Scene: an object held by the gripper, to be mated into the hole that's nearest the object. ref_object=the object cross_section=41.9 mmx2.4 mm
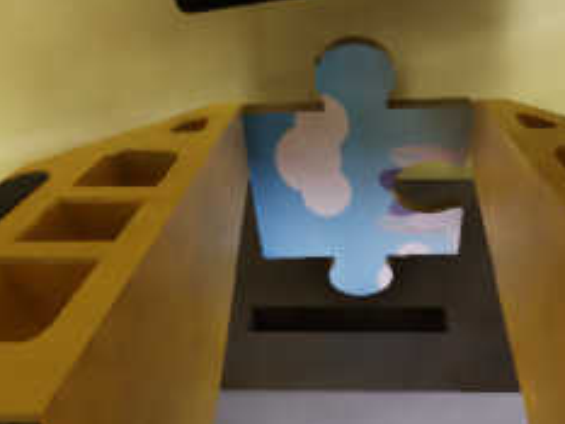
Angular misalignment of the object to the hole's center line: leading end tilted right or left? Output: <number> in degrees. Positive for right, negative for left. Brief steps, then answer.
Leading end at (361, 289)
50 mm back along its center line: (355, 128)
If it were straight, that would be at (365, 127)
The difference has a component of 9.8 px left
At about 5.39 px/mm, that's 9.8 / 5.39 = 1.8 mm
Its tail end leans asin(1.8 / 50) = 2° that way, so its leading end points right
So: 2
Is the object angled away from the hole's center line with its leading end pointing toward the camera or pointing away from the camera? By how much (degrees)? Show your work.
If it were straight, the object would be seen about 31° from end-on
It's seen about 31° from end-on
Its tail end leans 31 - 31 = 0°
So: 0 deg
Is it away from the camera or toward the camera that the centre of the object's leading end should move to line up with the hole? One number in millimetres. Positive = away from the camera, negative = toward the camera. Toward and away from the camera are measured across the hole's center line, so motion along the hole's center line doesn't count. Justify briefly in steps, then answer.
Leading end at (361, 289), hole at (347, 319)
Gap along the axis ≈ 5.0 mm
Pushed straight in, it lands at (360, 302)
Its miss has a component of 17.8 px away from the camera
Scale that way ≈ 4.49 px/mm
Offset = 17.8 / 4.49 = 4.0 mm
So: -4.0
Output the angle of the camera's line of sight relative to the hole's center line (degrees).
29 deg
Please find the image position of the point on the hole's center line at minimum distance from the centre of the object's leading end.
(347, 306)
